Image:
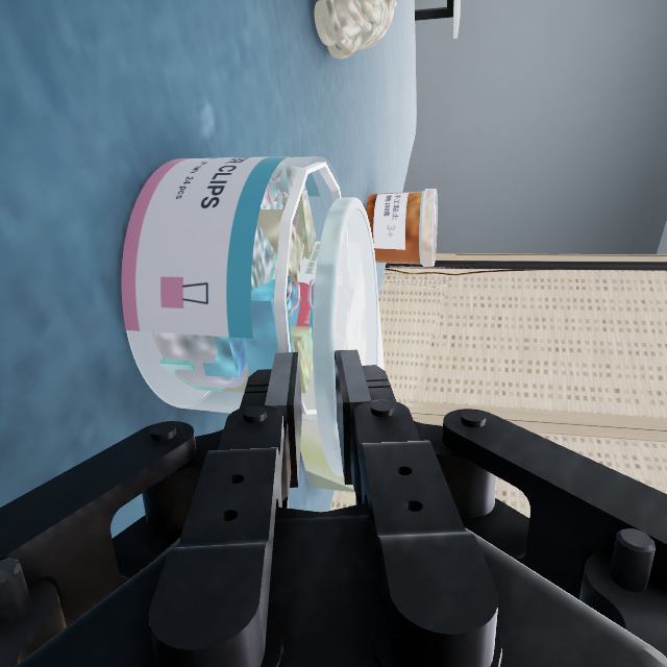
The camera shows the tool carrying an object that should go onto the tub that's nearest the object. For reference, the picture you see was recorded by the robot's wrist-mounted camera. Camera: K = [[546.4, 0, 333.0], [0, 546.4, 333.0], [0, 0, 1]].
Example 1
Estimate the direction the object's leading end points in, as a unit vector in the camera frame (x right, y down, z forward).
[-0.98, 0.00, 0.21]
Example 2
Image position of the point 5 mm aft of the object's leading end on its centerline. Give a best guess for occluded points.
[358, 336]
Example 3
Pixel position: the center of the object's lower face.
[345, 336]
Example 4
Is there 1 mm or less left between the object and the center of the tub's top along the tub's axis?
no
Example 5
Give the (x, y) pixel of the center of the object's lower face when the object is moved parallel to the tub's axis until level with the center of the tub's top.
[323, 335]
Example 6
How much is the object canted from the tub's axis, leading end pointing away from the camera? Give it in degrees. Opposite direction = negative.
-1
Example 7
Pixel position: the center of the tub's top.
[324, 294]
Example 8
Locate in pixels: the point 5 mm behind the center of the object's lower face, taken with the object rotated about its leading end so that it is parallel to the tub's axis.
[358, 337]
